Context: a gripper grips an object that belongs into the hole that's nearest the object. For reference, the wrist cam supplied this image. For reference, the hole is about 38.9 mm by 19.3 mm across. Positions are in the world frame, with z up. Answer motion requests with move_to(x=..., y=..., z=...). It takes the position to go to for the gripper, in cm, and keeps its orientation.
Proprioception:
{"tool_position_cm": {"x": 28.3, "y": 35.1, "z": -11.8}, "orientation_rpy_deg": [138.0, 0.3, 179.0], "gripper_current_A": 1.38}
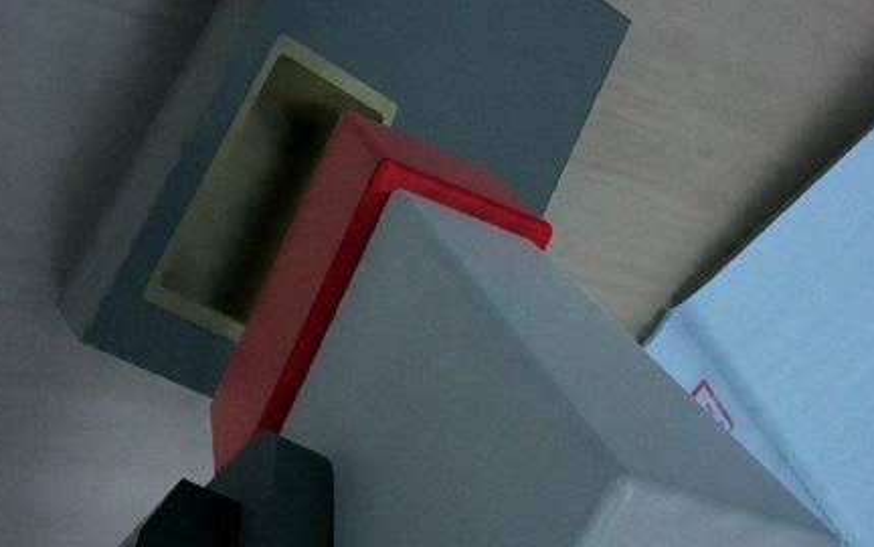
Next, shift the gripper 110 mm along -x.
move_to(x=17.3, y=35.1, z=-11.8)

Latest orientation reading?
[138.0, 0.3, 179.0]
